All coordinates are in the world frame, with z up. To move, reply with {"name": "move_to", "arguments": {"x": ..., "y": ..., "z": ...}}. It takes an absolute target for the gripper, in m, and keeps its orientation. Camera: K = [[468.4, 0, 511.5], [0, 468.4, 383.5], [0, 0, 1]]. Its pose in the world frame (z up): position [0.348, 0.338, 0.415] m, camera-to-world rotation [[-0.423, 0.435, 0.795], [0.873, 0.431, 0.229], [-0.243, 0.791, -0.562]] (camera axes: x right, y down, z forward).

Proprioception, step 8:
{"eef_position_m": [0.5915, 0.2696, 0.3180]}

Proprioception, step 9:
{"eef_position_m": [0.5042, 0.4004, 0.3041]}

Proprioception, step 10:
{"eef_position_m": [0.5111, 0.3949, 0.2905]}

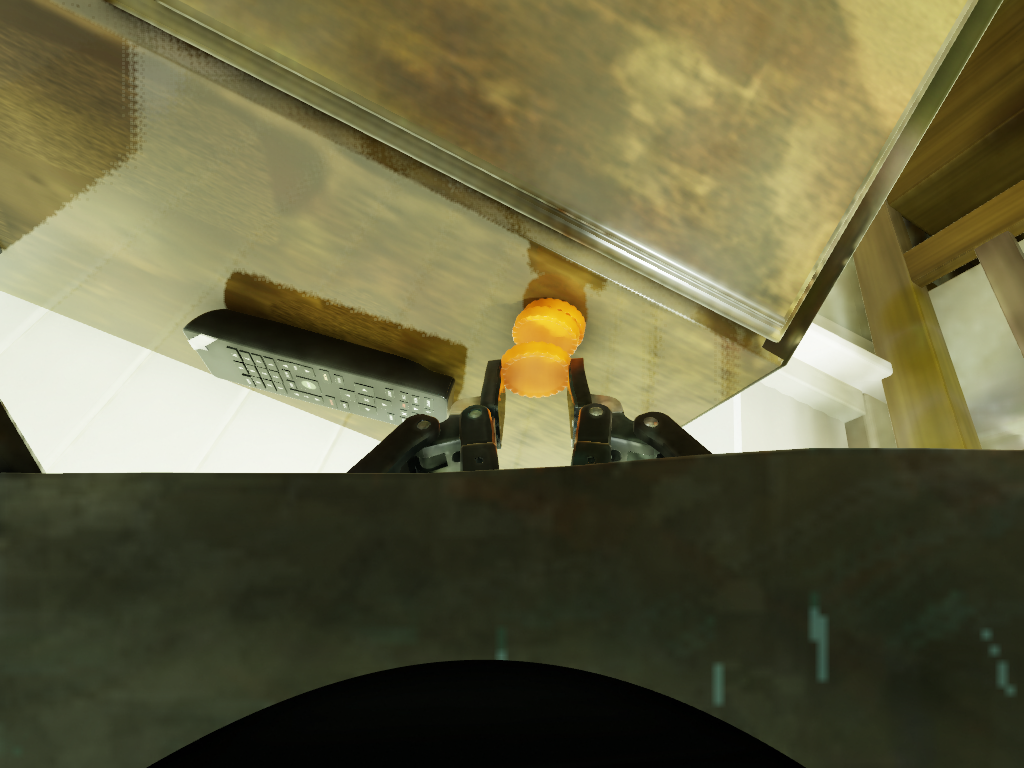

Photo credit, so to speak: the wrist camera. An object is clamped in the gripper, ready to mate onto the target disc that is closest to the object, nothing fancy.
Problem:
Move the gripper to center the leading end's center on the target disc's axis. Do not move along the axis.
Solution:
{"name": "move_to", "arguments": {"x": 0.5149, "y": 0.3969, "z": 0.2905}}
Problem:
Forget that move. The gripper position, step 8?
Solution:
[0.5915, 0.2696, 0.3180]
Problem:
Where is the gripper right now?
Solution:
[0.5111, 0.3949, 0.2905]
